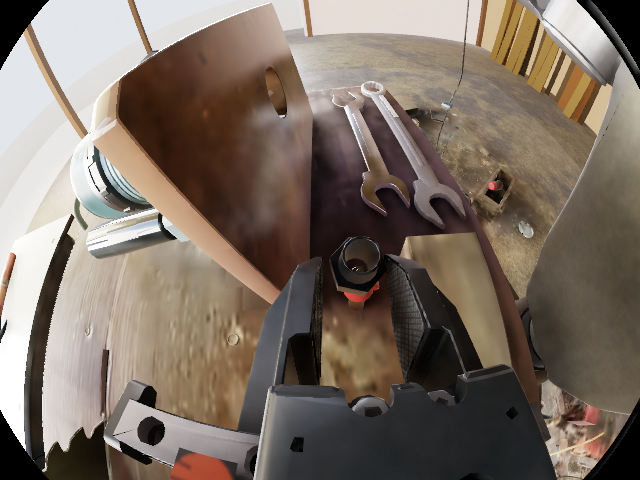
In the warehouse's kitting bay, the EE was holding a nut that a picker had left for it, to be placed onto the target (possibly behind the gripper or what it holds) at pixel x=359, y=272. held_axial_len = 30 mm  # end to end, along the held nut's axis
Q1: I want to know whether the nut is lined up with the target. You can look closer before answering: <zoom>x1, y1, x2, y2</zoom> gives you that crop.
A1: <zoom>300, 210, 400, 310</zoom>
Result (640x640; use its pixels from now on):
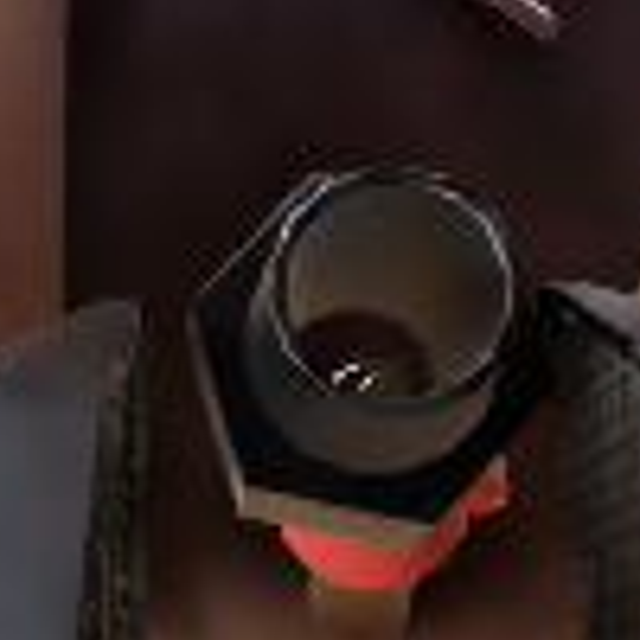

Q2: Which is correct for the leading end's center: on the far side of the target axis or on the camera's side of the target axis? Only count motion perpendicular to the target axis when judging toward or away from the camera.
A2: camera's side

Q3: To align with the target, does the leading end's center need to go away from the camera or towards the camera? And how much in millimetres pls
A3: 4.8 mm away

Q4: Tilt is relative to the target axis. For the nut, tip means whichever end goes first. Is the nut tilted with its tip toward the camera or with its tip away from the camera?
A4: It's tilted 14° with its tip away from the camera.

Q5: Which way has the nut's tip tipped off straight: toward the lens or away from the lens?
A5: Away from the lens, by 14°.
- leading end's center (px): (354, 393)
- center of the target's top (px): (383, 397)
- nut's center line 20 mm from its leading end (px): (380, 329)
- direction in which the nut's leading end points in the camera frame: [0.05, 0.32, 0.95]
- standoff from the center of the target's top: 10.3 mm
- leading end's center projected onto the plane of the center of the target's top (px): (350, 448)
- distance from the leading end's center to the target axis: 5.3 mm
